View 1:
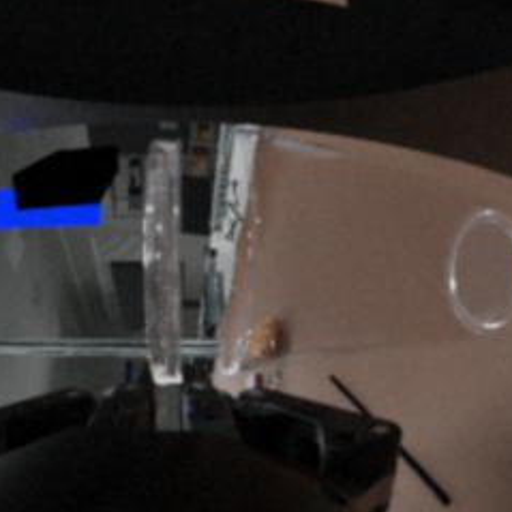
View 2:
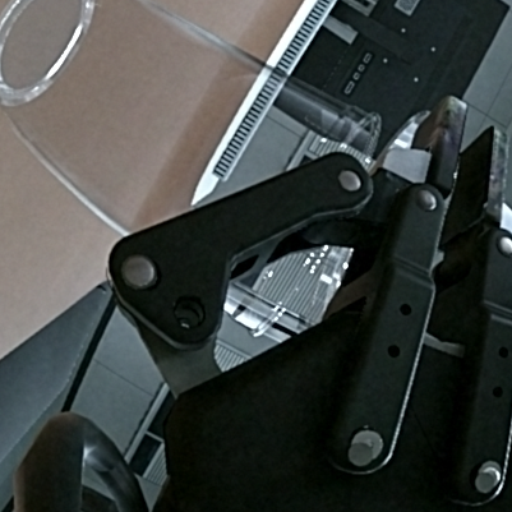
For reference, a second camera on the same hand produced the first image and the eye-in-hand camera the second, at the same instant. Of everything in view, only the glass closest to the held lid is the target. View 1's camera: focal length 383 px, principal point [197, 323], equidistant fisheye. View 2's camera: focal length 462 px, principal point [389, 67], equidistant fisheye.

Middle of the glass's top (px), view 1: [224, 249]
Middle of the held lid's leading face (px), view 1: [182, 260]
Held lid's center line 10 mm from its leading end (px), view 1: [158, 261]
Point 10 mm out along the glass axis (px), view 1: [199, 249]
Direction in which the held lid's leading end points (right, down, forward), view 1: [1.00, -0.02, 0.04]
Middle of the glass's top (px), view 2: [314, 224]
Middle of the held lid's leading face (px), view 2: [363, 221]
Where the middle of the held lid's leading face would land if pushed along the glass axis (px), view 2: [327, 201]
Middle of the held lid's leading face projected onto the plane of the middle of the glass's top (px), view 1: [221, 261]
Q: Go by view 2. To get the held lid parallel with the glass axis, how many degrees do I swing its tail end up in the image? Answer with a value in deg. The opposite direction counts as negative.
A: -2
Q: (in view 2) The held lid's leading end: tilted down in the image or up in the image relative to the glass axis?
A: Down
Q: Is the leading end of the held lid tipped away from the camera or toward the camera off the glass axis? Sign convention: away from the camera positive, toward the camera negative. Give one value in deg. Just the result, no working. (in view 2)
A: +1
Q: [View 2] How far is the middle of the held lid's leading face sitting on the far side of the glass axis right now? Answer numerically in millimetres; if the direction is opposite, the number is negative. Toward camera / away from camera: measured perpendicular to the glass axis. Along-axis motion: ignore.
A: +1.0
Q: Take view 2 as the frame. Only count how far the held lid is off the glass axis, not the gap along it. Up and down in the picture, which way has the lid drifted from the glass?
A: Up
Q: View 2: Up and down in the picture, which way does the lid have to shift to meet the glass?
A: Down
